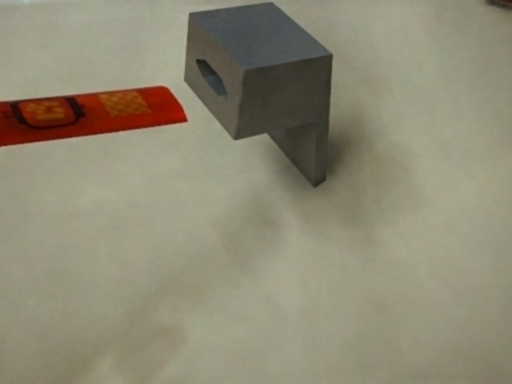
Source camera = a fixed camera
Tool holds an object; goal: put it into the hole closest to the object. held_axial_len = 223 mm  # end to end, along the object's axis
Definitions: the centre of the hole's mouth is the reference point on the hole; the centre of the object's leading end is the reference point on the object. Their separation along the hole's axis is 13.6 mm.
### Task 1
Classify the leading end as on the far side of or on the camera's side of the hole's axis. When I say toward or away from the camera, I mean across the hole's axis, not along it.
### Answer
Far side
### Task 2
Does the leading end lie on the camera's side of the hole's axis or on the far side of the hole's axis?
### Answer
Far side
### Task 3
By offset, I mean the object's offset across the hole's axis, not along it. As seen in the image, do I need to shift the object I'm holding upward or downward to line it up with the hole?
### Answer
upward
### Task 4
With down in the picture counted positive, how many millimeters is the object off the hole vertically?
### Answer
6 mm
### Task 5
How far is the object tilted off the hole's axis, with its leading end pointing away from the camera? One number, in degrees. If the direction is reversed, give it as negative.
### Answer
3.2
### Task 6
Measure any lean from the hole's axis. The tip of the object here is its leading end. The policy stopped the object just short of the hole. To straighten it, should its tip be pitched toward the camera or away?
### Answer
Its tip should be pitched toward the camera.
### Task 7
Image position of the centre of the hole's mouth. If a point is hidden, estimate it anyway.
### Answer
(211, 77)
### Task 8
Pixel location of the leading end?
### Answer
(174, 102)
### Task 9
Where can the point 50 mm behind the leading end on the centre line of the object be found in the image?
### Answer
(24, 119)
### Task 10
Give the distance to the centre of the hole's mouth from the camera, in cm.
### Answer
22.6 cm
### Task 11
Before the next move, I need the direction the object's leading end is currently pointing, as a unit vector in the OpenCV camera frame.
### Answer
[0.84, -0.17, 0.52]
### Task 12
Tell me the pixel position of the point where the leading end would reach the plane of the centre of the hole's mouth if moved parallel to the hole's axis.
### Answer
(210, 95)
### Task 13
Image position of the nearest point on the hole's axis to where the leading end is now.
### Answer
(175, 84)
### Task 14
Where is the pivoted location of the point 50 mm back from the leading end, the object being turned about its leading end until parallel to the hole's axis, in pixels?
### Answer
(25, 132)
